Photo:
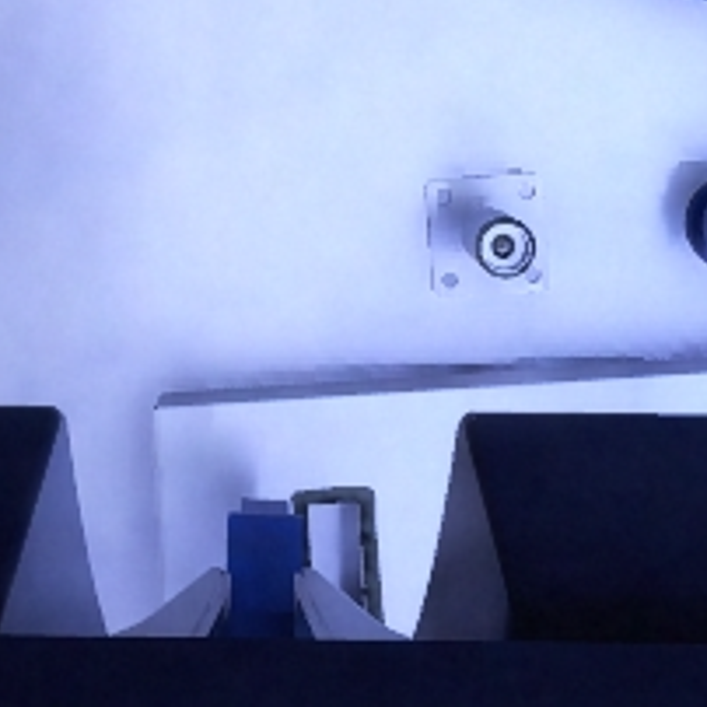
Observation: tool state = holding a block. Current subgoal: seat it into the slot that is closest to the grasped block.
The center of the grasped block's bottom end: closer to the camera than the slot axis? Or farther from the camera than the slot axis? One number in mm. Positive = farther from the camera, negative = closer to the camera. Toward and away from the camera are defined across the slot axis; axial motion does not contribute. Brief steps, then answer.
Leading end at (262, 569), slot at (337, 572)
Gap along the axis ≈ 12.0 mm
Pushed straight in, it lands at (263, 537)
Its miss has a component of 38.5 px closer to the camera
Scale that way ≈ 7.24 px/mm
Offset = 38.5 / 7.24 = 5.3 mm
So: -5.3

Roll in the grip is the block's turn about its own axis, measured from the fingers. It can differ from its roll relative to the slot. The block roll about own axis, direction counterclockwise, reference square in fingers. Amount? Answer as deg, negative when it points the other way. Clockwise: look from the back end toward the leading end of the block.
-1

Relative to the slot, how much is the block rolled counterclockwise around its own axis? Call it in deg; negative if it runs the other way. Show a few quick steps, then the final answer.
Across its leading end, its midline runs from (238, 568) to (286, 569)
Matched to the slot, that would run from (238, 570) to (286, 567)
So it's rolled about 6° clockwise
So: -6

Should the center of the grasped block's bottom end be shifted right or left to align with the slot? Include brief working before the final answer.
Leading end at (262, 569), slot at (337, 572)
Gap along the axis ≈ 12.0 mm
Pushed straight in, it lands at (263, 537)
Its miss has a component of 72.6 px left
Scale that way ≈ 7.07 px/mm
Offset = 72.6 / 7.07 = 10.3 mm
So: right

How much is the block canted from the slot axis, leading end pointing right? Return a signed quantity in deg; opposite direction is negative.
-1
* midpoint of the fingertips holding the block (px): (258, 599)
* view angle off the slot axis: 20°
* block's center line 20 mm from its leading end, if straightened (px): (260, 633)
